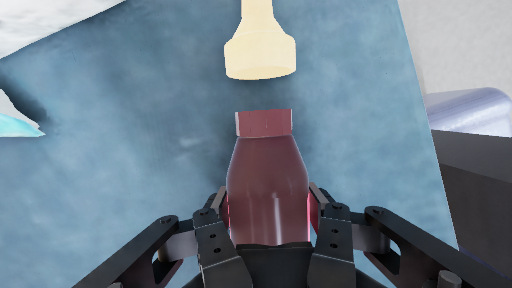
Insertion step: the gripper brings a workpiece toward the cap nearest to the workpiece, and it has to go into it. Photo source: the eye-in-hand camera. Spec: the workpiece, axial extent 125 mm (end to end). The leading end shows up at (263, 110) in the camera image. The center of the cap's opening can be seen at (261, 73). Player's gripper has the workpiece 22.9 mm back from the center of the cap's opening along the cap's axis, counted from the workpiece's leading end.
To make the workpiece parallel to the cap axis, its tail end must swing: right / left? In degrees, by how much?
1° right
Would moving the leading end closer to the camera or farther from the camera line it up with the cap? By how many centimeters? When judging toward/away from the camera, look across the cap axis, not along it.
Can't tell exactly from this view: somewhere between 0.50 cm closer and 0.90 cm farther. A closer look or another angle would help.
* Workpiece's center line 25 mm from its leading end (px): (265, 148)
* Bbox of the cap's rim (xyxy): [230, 66, 292, 79]
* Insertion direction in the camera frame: [-0.07, -0.98, -0.16]
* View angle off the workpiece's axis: 88°
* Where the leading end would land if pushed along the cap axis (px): (261, 74)
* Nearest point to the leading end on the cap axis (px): (263, 110)
